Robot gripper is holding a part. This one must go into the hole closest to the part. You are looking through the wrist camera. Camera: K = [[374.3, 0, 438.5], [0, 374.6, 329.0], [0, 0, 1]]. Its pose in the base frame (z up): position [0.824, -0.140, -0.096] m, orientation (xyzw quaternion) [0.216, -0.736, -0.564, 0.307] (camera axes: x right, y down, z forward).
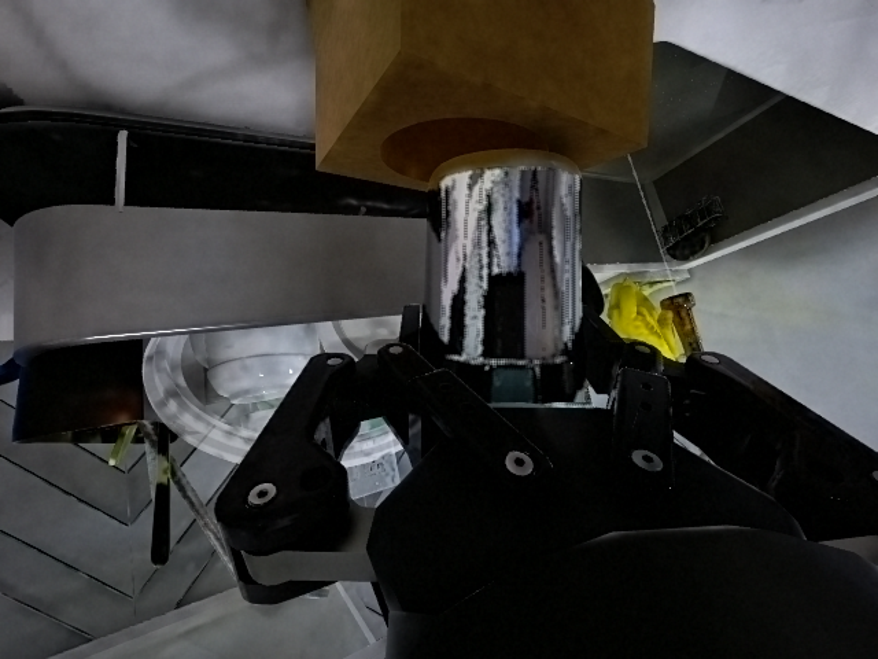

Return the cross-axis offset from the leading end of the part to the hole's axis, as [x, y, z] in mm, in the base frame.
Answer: [9.6, 11.7, -4.1]
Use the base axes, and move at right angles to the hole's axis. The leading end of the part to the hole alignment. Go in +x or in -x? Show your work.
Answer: Move right ≈ -15.6 mm, along [-0.64, -0.72, 0.25]
Move away from the camera ≈ 0.6 mm, along [-0.77, 0.61, -0.21]
x: -15.6 × -0.64 + 0.6 × -0.77 = 9.5 mm
Answer: +x
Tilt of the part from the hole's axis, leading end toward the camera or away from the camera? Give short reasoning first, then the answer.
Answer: If it were straight, the part would be seen about 71° from end-on
It's seen about 75° from end-on
Its tail end leans 75 - 71 = 4° away from the camera, so its leading end points toward the camera
Answer: toward
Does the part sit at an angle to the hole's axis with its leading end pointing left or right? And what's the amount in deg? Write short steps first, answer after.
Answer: Leading end at (502, 170)
50 mm back along its center line: (499, 299)
If it were straight, that would be at (498, 299)
The difference has a component of 1.5 px right
At about 2.53 px/mm, that's 1.5 / 2.53 = 0.6 mm
Its tail end leans asin(0.6 / 50) = 1° that way, so its leading end points left
Answer: 1° left
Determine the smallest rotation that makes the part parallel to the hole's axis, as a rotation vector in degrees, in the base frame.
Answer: [2, 3, -1]
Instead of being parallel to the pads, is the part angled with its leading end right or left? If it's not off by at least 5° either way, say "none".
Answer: none
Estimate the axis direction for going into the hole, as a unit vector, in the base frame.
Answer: [0.00, -0.33, -0.94]
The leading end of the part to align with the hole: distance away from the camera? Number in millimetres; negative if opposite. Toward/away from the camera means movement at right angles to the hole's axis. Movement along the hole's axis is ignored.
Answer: 0.6
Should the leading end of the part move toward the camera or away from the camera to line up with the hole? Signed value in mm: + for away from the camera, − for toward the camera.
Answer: 0.6
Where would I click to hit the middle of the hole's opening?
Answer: (462, 158)
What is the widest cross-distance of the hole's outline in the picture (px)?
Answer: 169
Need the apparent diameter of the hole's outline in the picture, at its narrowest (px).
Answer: 68
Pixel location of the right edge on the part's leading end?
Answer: (574, 168)
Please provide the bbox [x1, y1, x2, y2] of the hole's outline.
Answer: [380, 117, 548, 185]
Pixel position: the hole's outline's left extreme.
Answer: (382, 160)
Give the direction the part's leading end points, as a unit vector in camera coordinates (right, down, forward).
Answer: [0.00, -0.99, -0.13]
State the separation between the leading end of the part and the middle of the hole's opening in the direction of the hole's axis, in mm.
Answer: 4.8
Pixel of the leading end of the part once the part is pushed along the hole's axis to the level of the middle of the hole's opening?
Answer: (503, 157)
